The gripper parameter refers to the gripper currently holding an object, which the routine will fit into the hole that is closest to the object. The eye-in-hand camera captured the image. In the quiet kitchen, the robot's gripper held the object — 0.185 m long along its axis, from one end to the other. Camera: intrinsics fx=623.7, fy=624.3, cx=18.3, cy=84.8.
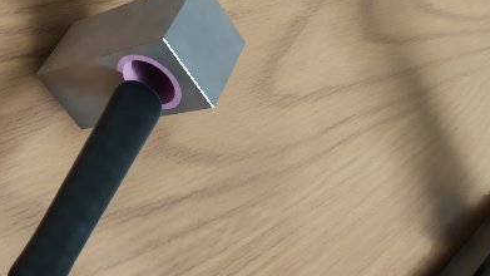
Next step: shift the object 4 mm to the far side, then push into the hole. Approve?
Not yet. That move goes the wrong way. Shift the object 4 mm to the near side. Then push it straight in.

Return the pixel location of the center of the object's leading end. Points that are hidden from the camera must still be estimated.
(142, 94)

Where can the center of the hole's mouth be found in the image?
(148, 82)

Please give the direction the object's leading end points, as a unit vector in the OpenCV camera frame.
[0.50, -0.67, 0.55]

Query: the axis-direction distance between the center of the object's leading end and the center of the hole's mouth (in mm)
3 mm

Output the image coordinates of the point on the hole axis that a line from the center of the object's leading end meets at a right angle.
(145, 88)

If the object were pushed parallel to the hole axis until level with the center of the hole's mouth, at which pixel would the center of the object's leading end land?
(146, 88)
